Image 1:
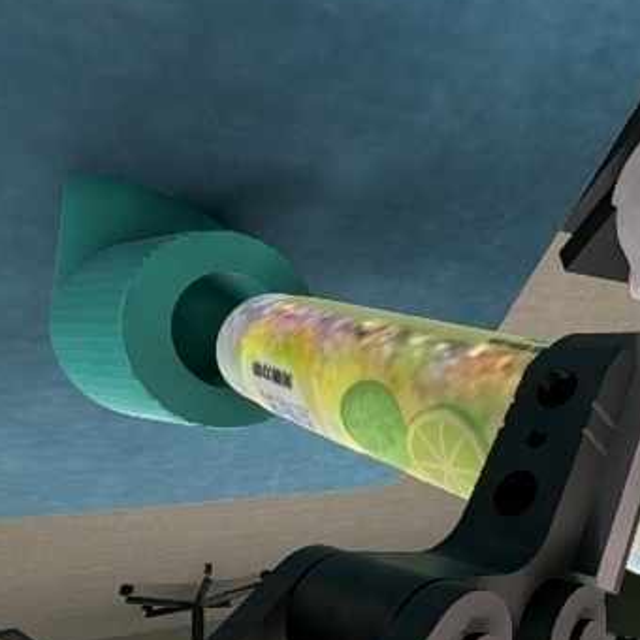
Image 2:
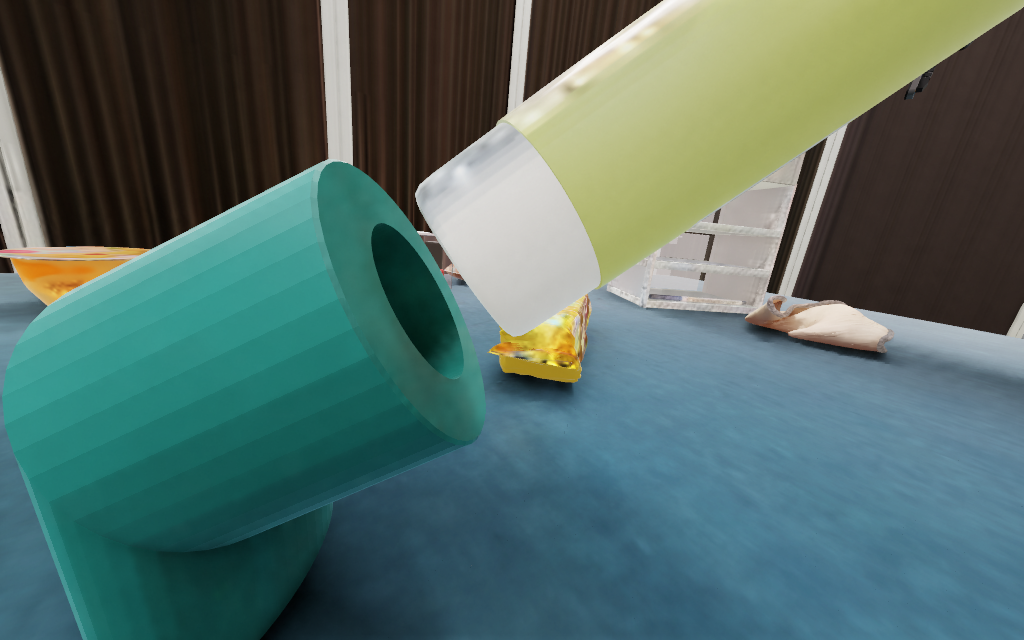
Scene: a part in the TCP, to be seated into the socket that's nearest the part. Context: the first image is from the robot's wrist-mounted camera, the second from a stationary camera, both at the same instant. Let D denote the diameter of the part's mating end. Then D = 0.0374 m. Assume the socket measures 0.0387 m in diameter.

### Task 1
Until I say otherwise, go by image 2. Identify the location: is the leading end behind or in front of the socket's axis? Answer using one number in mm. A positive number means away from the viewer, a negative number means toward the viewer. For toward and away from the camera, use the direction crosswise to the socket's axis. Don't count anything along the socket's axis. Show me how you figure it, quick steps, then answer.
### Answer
Image 2: leading end at [466, 268], socket at [425, 302]
Image 1: leading end at [272, 347], socket at [233, 331]
Let g be the gap along the axis, d the offset away from image 2's camera, and s the offset downward in image 2
s ≈ -2.9 mm
In image 2 it looks 10.5 mm out along the axis: 0.96 g + 0.28 d + 0.01 s = 10.5
In image 1 it looks 10.8 mm out along the axis: 0.47 g - 0.81 d + 0.36 s = 10.8
Solving: g = 13.0 mm, d = -7.1 mm
So: -7.1

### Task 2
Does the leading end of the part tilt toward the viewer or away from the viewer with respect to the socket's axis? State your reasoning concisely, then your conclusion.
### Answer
If it were straight, the part would be seen about 82° from end-on
It's seen about 85° from end-on
Its tail end leans 85 - 82 = 3° away from the viewer, so its leading end points toward the viewer
So: toward

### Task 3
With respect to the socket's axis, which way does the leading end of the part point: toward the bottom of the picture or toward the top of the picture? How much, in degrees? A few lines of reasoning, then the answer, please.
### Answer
Leading end at [466, 268]
50 mm back along its center line: [674, 126]
If it were straight, that would be at [697, 160]
The difference has a component of 42.2 px toward the top of the picture
At about 5.3 px/mm, that's 42.2 / 5.3 = 8.0 mm
Its tail end leans asin(8.0 / 50) = 9° that way, so its leading end points toward the bottom of the picture
So: 9° down

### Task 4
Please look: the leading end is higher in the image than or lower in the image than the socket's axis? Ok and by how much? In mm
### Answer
2.9 mm higher
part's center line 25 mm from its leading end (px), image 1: [310, 359]
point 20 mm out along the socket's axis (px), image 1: [267, 330]
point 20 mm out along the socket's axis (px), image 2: [503, 266]
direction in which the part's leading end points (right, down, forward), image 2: [-0.83, 0.55, 0.05]
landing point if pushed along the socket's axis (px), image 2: [410, 294]
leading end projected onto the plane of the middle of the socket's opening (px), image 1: [250, 347]

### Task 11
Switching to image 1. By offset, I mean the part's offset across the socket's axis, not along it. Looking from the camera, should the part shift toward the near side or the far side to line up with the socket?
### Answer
Near side

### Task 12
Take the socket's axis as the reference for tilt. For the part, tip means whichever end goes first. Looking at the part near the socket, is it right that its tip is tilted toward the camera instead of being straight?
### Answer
No
